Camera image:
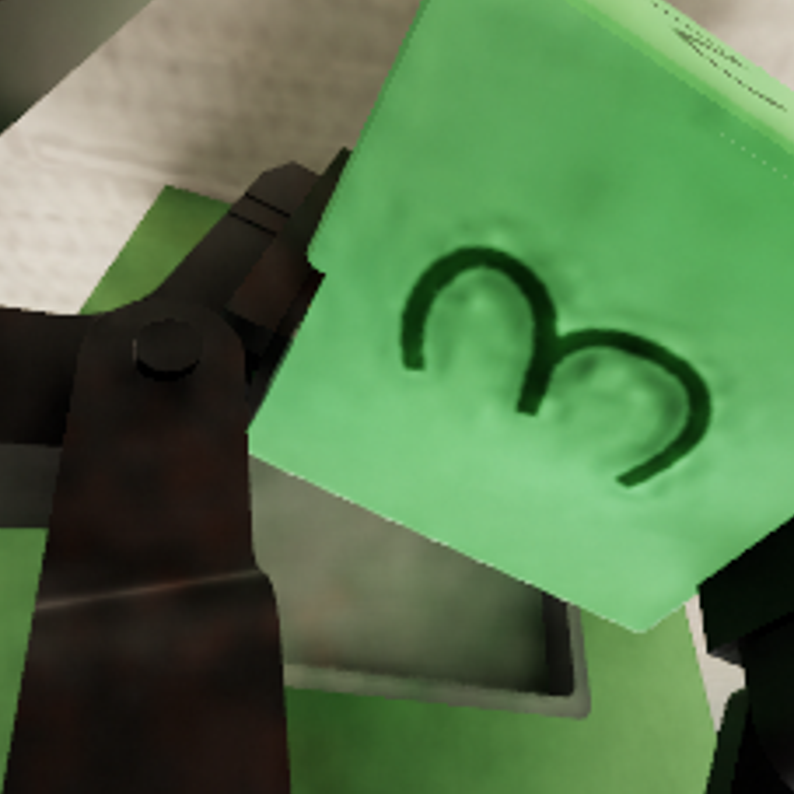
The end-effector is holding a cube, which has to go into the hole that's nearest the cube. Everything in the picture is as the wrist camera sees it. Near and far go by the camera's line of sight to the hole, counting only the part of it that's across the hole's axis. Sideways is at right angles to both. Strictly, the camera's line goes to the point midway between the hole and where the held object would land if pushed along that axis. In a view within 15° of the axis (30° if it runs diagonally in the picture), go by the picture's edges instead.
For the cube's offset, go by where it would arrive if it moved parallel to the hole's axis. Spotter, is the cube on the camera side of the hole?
No
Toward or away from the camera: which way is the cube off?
Away from the camera
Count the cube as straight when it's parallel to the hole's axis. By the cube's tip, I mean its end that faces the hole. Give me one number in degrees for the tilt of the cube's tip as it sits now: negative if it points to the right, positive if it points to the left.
+5°
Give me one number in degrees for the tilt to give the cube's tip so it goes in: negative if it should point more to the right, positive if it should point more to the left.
-5°
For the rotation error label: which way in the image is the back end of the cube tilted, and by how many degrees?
Right, 5°
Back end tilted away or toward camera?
away
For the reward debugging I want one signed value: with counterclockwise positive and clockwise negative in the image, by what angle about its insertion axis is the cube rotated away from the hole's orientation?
-10°
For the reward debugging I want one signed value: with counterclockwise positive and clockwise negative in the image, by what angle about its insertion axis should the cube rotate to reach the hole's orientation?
10°
